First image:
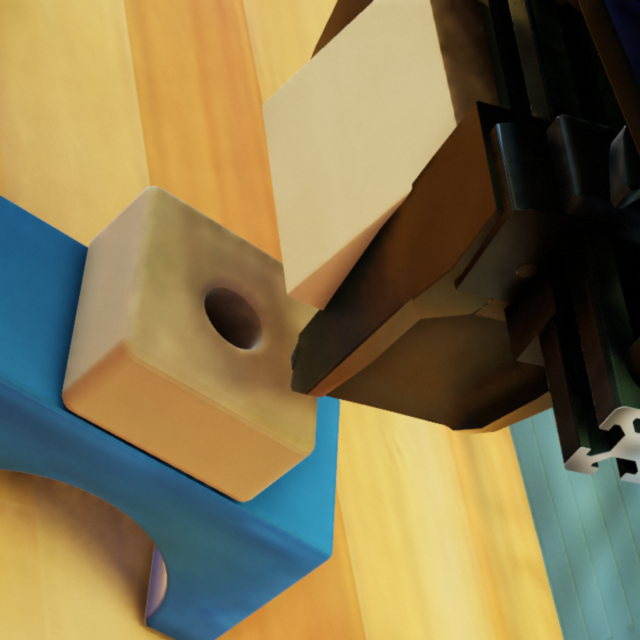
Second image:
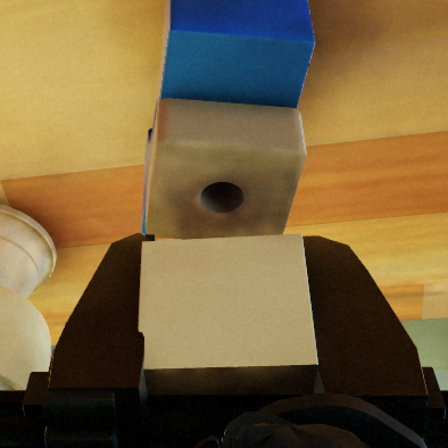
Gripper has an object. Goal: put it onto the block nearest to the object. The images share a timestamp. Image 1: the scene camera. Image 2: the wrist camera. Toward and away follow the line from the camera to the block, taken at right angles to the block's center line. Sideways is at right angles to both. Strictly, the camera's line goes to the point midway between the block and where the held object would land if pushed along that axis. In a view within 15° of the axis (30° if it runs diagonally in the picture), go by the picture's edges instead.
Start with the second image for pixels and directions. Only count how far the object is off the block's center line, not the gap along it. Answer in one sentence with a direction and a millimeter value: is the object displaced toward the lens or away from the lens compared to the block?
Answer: It is displaced 4.3 mm away from the lens.
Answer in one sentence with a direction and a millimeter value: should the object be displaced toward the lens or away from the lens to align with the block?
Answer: It should be displaced 4.3 mm toward the lens.
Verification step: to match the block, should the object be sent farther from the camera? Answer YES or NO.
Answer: NO
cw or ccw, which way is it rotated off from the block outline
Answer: ccw
